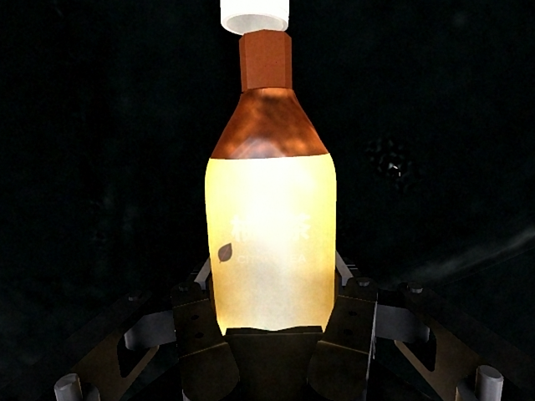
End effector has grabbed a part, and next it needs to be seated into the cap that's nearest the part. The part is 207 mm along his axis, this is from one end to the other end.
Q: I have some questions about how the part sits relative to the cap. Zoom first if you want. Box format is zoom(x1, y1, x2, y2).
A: zoom(160, 0, 410, 250)
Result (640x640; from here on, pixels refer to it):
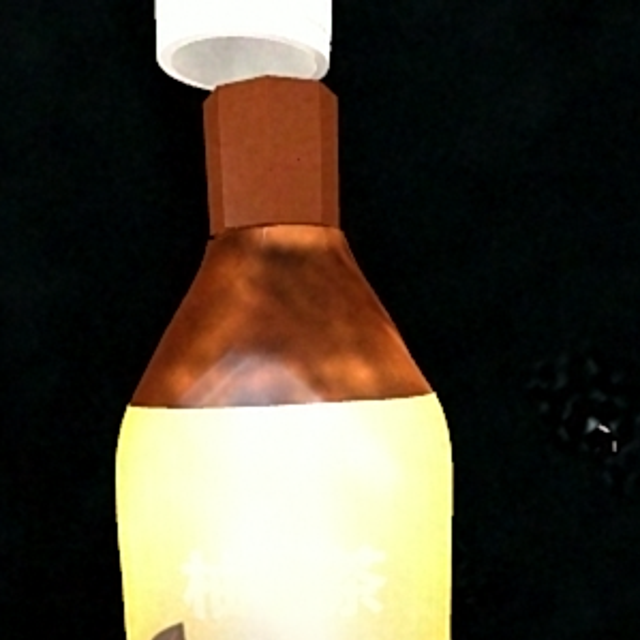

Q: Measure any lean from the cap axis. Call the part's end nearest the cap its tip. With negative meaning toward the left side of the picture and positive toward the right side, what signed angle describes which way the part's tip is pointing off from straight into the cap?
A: -4°

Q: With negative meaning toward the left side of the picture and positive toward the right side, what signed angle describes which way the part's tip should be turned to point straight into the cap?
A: +4°

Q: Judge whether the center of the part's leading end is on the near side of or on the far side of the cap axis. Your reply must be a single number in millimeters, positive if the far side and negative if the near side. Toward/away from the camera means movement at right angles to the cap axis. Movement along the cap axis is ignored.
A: 2

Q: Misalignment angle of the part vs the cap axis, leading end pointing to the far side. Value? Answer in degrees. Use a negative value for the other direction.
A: 1

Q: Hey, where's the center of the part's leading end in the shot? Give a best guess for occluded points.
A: (269, 100)

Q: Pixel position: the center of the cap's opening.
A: (243, 66)

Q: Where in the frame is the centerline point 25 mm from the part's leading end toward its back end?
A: (275, 252)

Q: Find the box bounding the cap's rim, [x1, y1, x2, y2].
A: [169, 36, 315, 90]

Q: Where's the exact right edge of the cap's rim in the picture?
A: (316, 68)

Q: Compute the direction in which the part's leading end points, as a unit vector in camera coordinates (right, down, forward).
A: [-0.04, -0.97, -0.25]

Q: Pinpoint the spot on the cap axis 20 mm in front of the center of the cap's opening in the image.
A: (242, 194)

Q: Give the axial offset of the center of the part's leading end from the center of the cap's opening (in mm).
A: 4

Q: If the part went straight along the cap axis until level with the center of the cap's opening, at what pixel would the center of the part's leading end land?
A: (270, 71)
